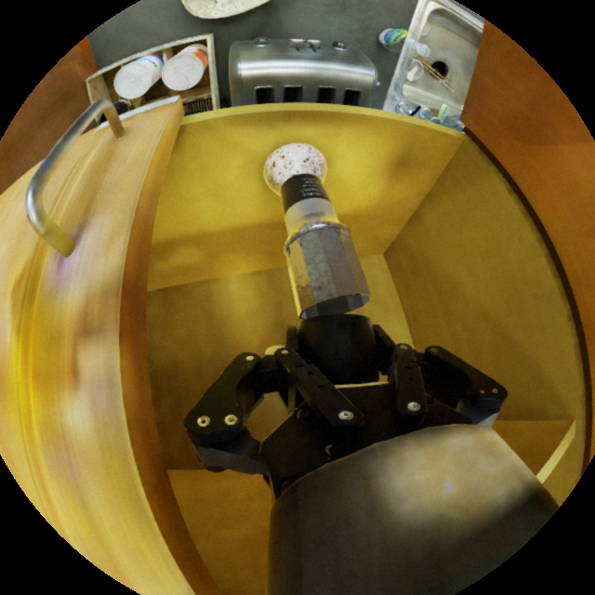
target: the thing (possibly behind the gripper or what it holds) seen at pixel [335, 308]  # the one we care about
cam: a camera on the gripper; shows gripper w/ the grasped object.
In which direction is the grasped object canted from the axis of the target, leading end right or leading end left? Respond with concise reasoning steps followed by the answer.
Leading end at x=334, y=321
30 mm back along its center line: x=336, y=364
If it were straight, that would be at x=345, y=363
The difference has a component of 8.6 px left
At about 1.46 px/mm, that's 8.6 / 1.46 = 5.9 mm
Its rear end leans asin(5.9 / 30) = 11° that way, so its leading end points right
Final answer: Right
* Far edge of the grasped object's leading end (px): x=336, y=327
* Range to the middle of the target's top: 15.3 cm
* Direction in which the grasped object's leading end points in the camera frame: [-0.01, -0.95, 0.30]
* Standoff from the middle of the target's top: 5.8 mm
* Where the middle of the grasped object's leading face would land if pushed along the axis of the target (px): x=332, y=314
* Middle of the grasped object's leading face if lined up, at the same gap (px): x=338, y=317
